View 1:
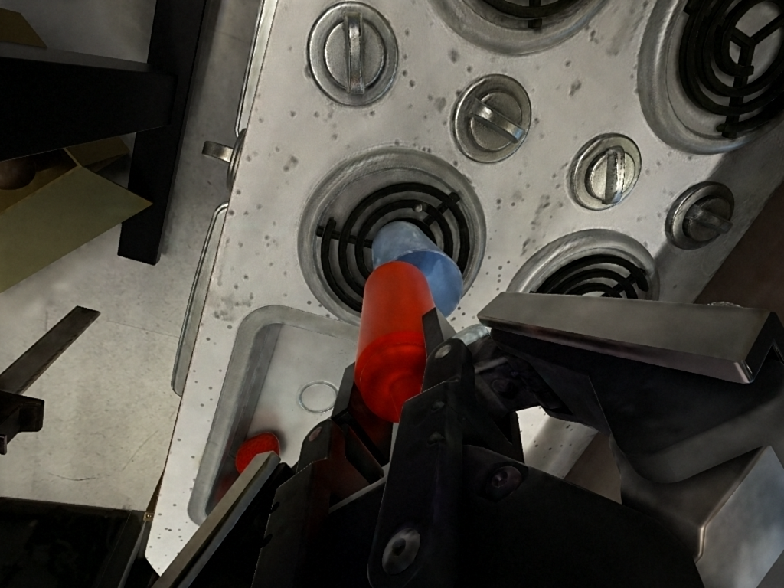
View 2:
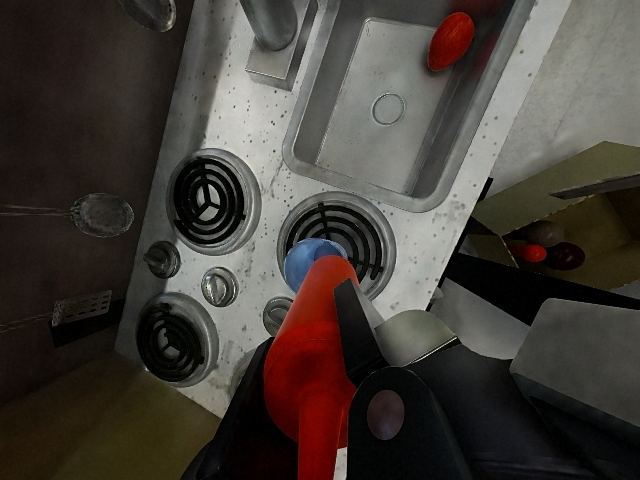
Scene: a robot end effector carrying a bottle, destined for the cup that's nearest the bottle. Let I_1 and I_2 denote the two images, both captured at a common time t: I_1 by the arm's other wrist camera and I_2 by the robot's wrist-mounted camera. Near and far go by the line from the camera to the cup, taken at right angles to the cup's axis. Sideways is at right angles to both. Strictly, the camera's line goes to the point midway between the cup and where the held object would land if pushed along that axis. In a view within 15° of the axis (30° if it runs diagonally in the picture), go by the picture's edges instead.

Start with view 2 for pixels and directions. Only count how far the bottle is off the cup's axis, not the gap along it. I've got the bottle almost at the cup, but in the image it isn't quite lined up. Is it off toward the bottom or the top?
bottom

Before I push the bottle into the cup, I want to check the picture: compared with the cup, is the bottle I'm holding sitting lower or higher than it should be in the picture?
lower

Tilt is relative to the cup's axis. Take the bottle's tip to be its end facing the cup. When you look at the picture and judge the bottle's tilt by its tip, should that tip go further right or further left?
The tip should go further right.

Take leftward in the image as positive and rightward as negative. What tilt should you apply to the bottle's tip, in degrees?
-7°

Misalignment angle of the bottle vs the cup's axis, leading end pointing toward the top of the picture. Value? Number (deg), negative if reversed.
+5
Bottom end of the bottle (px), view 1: (396, 291)
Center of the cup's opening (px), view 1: (419, 291)
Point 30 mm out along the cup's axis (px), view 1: (433, 318)
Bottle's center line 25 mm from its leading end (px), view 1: (398, 310)
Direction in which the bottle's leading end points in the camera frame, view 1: [-0.02, -0.36, 0.93]
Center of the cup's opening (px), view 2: (314, 270)
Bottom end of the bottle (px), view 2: (331, 278)
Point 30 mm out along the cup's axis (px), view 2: (301, 281)
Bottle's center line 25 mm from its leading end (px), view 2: (330, 293)
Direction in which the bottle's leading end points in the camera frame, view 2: [0.09, -0.15, 0.98]
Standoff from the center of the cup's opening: 5.5 mm
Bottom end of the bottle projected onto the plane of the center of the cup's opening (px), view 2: (332, 276)
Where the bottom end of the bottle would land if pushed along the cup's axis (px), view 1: (395, 286)
